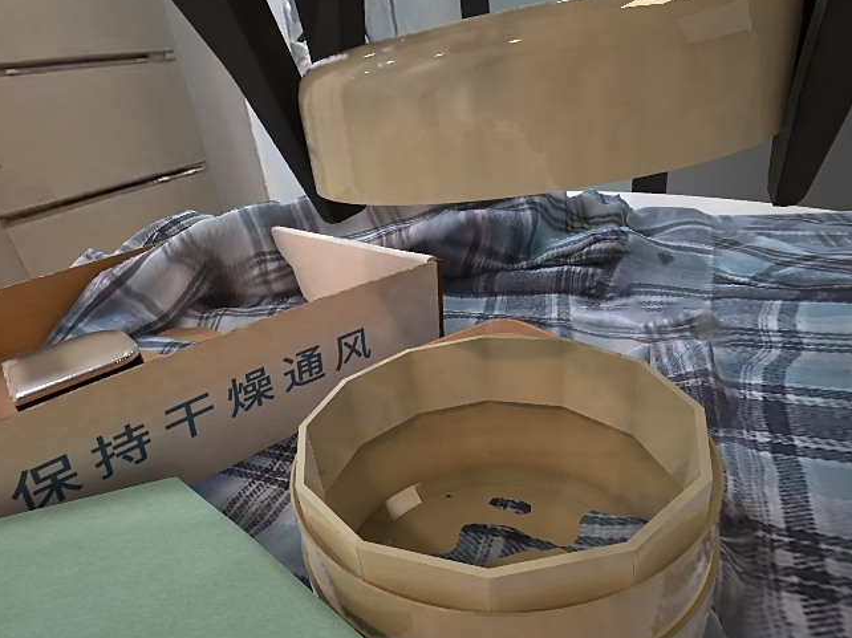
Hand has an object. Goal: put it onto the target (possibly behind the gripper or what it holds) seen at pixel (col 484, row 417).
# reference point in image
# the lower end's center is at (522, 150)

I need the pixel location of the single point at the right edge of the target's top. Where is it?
(703, 410)
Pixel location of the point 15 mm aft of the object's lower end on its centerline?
(519, 53)
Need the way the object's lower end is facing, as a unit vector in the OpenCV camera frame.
[0.17, 0.87, 0.47]
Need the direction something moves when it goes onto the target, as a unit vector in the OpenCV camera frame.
[0.16, 0.87, 0.46]
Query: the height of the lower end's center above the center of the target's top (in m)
0.0396
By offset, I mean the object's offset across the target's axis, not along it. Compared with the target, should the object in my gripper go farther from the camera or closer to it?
It should go closer to the camera.
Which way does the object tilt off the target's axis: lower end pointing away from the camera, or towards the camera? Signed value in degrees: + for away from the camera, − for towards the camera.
1
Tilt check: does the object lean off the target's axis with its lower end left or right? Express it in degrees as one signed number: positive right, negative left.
0
